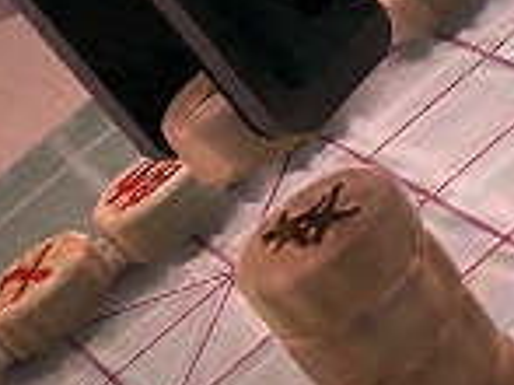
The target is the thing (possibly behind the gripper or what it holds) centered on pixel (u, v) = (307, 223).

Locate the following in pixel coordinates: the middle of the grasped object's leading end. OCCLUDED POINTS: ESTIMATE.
(281, 126)
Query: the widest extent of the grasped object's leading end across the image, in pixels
194 px
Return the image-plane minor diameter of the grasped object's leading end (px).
51 px
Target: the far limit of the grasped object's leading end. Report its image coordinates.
(266, 107)
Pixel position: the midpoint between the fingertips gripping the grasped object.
(243, 64)
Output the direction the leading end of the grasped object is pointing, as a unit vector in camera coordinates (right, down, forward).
[0.60, 0.75, 0.28]
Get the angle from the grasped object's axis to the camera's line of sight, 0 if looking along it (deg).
75°
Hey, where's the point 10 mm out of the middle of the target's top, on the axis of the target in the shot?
(263, 167)
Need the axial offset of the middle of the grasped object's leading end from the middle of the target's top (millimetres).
13.9 mm
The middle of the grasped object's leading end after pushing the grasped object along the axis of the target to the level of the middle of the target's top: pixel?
(341, 205)
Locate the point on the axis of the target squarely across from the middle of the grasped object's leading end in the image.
(246, 144)
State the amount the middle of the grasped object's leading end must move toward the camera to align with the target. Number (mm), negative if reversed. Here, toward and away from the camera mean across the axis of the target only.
-2.5
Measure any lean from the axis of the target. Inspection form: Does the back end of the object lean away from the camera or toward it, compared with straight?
The back end leans 5° away from the camera.
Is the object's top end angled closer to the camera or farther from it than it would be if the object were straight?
It's angled farther from the camera.
